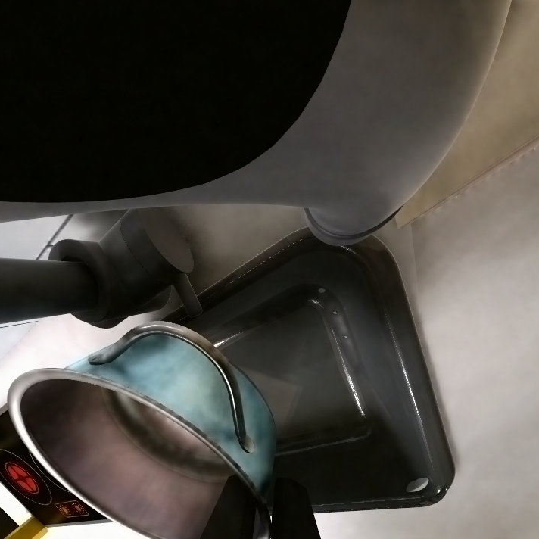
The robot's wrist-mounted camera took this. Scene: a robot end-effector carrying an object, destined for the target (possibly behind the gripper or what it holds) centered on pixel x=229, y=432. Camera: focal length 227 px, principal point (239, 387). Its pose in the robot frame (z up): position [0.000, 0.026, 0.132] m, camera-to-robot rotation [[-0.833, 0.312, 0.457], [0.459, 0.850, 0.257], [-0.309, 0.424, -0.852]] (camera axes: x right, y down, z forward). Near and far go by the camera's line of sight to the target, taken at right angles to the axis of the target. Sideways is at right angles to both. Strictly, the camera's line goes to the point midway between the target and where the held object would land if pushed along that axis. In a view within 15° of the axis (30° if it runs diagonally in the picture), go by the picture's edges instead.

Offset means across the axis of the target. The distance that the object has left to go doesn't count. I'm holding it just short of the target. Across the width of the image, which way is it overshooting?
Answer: To the left.
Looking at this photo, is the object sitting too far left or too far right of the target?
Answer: It's sitting too far left.
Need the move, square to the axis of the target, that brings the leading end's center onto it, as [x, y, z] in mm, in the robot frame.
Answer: [-1.7, 32.2, 0.0]
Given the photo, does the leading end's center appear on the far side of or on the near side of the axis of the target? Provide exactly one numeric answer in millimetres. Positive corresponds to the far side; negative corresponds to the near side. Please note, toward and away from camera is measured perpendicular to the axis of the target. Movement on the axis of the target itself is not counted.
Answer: -14.0
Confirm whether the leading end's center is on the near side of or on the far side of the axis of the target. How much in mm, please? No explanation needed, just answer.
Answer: near side, 14.0 mm
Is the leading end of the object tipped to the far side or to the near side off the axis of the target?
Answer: near side
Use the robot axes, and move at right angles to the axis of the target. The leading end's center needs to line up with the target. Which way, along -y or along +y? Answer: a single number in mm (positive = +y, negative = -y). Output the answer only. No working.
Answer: 32.2
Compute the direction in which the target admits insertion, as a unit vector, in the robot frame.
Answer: [0.00, 0.00, -1.00]
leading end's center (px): (190, 413)
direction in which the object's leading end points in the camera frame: [0.30, -0.56, 0.77]
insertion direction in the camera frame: [0.31, -0.42, 0.85]
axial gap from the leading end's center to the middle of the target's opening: 22.3 mm
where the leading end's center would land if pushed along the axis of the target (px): (205, 396)
